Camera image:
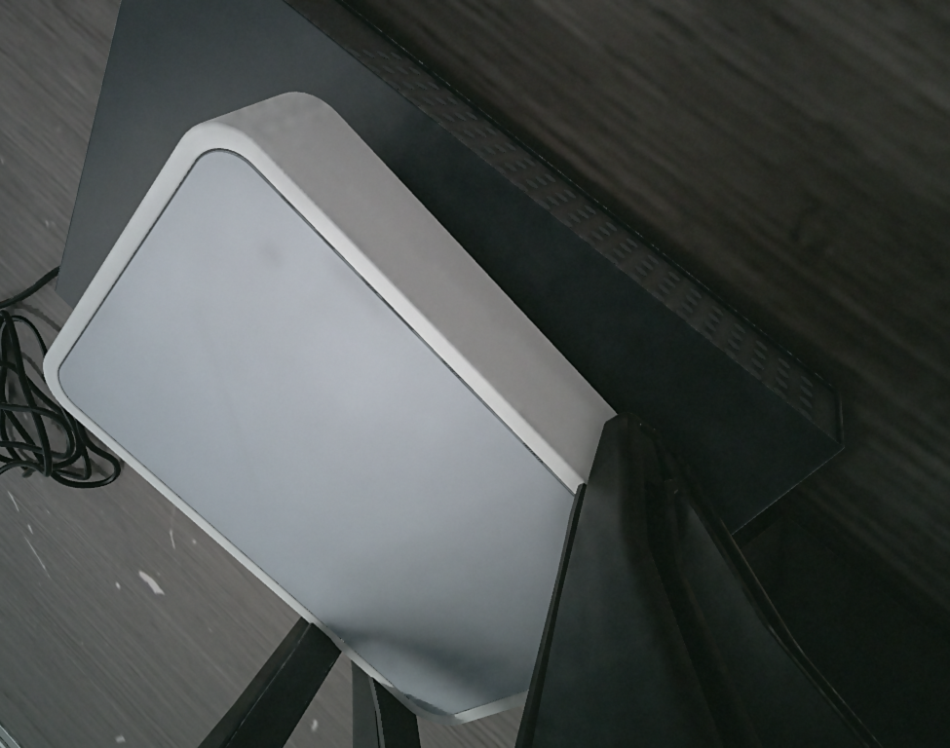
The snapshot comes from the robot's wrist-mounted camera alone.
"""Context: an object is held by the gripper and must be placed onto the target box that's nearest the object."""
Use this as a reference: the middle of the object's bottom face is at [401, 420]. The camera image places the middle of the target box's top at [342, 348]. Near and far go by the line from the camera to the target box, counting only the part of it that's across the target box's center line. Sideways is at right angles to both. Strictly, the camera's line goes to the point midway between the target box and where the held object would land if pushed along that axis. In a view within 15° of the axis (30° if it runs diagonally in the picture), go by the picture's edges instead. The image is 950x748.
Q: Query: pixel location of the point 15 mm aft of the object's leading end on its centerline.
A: [369, 470]
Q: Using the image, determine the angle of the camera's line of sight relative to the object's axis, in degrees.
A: 42
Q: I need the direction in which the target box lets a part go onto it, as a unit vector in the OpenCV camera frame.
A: [0.45, -0.34, 0.83]
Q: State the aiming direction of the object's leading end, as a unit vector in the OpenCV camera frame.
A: [0.31, -0.51, 0.80]
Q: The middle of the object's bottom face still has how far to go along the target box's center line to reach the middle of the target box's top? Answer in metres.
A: 0.0122 m
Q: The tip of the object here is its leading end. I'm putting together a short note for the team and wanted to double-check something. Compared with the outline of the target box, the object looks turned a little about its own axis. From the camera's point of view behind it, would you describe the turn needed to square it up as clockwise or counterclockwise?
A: Counterclockwise
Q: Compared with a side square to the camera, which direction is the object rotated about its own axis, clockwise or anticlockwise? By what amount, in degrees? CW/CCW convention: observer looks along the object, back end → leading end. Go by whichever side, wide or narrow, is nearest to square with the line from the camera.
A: 16° clockwise
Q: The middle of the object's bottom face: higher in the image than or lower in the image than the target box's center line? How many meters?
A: 0.0182 m lower
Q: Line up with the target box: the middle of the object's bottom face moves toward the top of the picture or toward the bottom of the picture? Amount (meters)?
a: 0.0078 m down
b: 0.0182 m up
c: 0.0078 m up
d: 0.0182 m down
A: b
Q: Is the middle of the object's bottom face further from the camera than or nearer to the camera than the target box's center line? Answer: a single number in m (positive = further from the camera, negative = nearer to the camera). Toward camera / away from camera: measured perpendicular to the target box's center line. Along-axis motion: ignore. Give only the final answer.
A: -0.0129
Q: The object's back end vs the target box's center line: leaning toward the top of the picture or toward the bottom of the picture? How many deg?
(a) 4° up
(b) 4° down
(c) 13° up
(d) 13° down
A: d
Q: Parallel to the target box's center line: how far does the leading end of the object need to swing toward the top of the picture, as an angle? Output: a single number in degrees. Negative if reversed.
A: -13
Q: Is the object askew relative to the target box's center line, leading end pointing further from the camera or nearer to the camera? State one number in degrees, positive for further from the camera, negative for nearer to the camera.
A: 1
